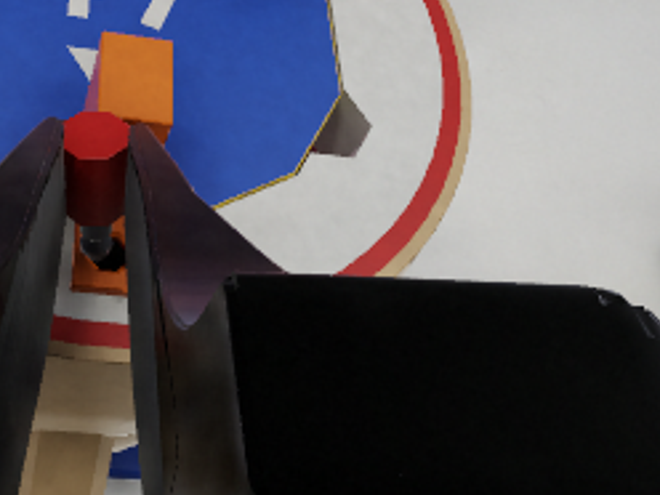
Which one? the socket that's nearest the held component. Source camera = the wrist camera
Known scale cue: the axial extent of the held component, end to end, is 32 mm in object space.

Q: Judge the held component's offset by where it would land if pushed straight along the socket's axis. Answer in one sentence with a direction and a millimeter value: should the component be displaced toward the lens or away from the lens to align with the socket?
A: It should be displaced 4 mm away from the lens.
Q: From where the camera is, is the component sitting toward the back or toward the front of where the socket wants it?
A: front
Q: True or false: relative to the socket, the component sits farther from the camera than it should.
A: False
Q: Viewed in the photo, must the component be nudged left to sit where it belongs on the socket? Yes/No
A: No
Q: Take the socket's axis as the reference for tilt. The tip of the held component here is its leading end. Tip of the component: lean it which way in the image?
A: Left
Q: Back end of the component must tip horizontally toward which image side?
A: Right
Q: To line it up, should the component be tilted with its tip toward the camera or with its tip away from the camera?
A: Tilt it 11° with its tip away from the camera.
